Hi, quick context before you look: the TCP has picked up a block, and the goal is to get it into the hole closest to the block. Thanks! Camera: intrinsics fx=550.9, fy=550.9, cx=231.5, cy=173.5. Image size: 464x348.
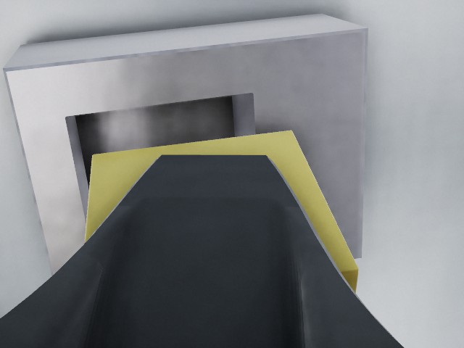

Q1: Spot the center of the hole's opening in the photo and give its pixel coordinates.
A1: (172, 189)

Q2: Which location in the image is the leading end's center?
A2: (201, 217)

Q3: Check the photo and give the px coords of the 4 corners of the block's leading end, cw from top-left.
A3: (91, 153), (292, 129), (289, 268), (124, 293)

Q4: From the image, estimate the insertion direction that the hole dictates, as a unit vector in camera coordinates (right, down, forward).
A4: [-0.22, -0.37, 0.90]

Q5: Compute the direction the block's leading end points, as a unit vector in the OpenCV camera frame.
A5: [-0.16, -0.57, 0.81]

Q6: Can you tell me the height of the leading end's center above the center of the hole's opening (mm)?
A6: 10 mm

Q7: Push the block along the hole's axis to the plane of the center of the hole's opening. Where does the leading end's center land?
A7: (194, 199)

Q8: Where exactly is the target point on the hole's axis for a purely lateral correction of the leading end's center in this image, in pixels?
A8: (177, 207)

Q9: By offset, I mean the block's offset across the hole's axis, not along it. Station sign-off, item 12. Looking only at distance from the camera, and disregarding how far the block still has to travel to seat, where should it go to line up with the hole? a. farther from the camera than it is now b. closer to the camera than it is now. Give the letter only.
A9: b

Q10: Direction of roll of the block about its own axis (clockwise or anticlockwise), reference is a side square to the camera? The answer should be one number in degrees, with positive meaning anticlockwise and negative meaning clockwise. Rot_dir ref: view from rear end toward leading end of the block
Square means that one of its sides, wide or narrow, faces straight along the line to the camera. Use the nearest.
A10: -3.3

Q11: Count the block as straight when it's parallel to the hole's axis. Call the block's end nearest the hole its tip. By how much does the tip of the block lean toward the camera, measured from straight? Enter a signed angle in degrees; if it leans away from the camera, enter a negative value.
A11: 11.3°

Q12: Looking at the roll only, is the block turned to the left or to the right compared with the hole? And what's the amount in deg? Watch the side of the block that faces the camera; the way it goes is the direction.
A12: Left, 1.0°

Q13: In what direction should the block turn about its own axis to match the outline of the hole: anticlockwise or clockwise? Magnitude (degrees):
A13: Clockwise, 1.0°

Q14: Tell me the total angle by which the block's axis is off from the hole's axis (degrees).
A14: 13.0°
